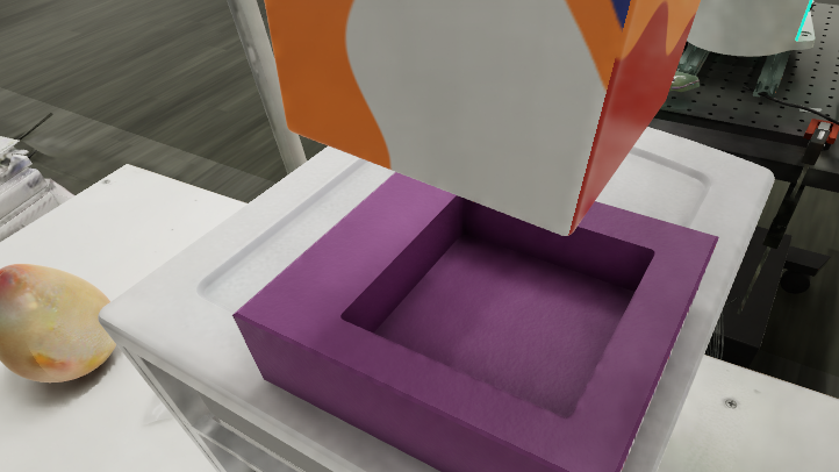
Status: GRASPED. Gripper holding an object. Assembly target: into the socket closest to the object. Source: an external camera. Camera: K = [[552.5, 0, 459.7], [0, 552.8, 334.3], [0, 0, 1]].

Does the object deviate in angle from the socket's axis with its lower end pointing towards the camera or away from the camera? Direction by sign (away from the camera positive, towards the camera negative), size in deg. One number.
-1
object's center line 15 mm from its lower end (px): (499, 37)
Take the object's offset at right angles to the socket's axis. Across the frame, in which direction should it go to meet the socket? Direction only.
right
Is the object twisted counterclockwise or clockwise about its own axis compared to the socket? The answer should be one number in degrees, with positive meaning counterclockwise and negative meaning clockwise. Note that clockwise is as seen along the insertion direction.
+1
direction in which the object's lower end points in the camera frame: [-0.06, 0.66, 0.75]
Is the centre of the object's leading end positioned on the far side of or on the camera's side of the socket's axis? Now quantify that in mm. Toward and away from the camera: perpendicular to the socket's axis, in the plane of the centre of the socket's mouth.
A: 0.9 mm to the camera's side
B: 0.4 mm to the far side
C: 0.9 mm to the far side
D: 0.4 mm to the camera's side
A
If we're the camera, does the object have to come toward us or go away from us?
away from us
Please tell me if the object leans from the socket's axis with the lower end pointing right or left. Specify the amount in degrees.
left, 5 degrees
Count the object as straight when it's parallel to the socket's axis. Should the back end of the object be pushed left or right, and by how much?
Left, 5°
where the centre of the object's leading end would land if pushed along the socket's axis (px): (488, 284)
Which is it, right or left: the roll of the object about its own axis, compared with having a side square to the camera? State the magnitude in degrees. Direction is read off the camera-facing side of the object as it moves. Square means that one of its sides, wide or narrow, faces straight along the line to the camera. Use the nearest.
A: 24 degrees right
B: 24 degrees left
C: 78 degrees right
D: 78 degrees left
B
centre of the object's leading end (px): (490, 117)
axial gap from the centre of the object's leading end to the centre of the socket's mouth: 46.3 mm
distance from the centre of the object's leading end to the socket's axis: 4.3 mm
